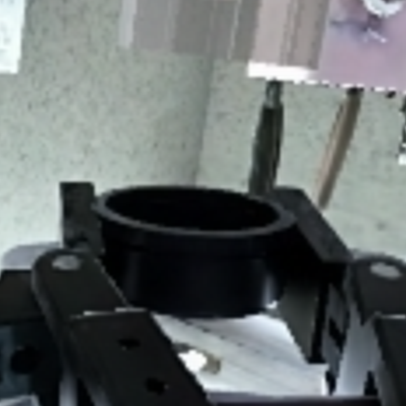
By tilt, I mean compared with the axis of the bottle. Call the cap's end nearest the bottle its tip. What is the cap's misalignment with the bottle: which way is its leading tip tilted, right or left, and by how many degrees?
Left, 5 degrees
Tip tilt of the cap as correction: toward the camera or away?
As correction, the tip should be tilted 2° away from the camera.
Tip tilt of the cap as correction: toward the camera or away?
As correction, the tip should be tilted 2° away from the camera.
